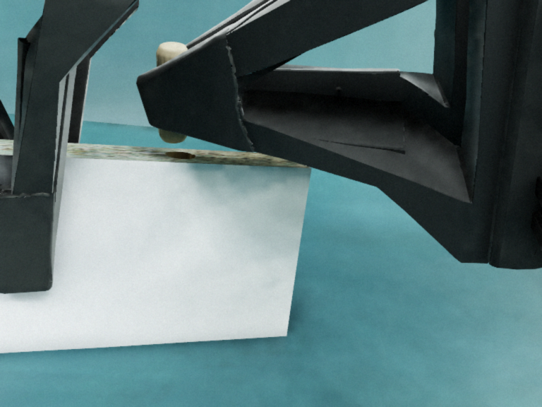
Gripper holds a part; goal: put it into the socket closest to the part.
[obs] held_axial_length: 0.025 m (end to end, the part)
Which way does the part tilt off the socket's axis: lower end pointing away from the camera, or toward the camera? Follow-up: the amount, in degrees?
Away, 16 degrees

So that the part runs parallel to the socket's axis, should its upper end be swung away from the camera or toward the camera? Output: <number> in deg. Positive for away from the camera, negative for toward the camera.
16

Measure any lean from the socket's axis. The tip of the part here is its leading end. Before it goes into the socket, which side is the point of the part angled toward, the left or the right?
It's angled toward the right.

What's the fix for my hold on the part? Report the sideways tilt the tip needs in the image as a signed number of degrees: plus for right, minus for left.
-3°

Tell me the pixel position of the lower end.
(173, 138)

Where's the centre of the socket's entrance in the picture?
(180, 155)

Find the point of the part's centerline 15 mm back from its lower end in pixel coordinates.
(172, 84)

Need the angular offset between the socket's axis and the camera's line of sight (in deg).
76 degrees

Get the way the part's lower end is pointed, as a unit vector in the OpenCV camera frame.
[-0.11, 0.82, 0.56]

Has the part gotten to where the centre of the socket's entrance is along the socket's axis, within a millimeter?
No

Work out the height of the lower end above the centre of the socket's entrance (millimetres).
4.3 mm

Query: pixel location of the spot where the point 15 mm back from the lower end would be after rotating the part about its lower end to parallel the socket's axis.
(176, 80)

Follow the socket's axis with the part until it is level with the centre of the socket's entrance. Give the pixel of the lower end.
(172, 154)
